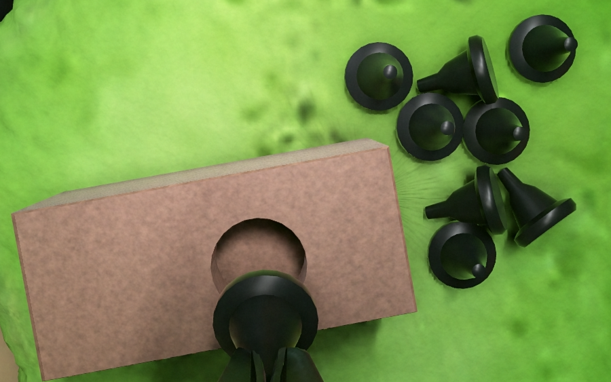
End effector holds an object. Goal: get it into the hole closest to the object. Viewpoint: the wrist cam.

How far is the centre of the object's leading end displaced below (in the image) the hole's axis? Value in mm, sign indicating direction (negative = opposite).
1.8
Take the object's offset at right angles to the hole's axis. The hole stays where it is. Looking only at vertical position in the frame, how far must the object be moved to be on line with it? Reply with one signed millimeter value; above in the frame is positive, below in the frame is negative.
+1.8 mm
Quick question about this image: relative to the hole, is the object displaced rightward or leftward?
It's displaced rightward.
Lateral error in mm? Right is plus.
1.7 mm
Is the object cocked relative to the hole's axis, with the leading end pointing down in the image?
No
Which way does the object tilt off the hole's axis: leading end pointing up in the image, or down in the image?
Up
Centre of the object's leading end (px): [265, 312]
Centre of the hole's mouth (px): [259, 266]
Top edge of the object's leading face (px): [265, 266]
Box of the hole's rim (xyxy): [210, 217, 307, 313]
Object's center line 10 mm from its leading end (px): [264, 352]
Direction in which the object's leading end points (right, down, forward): [-0.03, -0.27, 0.96]
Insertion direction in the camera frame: [-0.03, -0.02, 1.00]
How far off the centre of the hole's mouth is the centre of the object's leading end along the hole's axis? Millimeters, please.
Hard to tell from nearly end-on: about 13 to 27 mm. A look from the side would settle it.
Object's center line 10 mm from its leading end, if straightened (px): [264, 335]
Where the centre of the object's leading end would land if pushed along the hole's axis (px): [267, 275]
